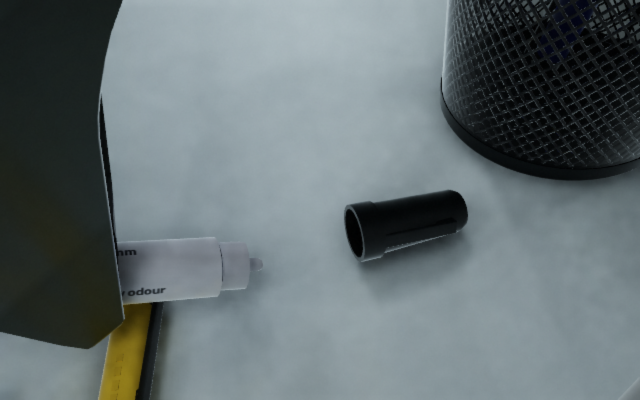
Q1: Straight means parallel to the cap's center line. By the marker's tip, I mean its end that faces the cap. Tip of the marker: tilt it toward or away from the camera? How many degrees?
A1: Toward, 11°
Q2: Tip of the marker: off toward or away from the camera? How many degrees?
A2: Away, 11°
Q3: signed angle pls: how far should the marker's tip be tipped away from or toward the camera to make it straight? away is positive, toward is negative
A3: -11°
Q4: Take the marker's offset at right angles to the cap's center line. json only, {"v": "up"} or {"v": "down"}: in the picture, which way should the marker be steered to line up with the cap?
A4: {"v": "up"}
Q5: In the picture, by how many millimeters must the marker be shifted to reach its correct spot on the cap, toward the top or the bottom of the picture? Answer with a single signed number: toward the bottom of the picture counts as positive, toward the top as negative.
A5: -2.6 mm
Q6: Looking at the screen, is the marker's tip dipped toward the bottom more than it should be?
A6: Yes
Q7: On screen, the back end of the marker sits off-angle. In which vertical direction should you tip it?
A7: Down
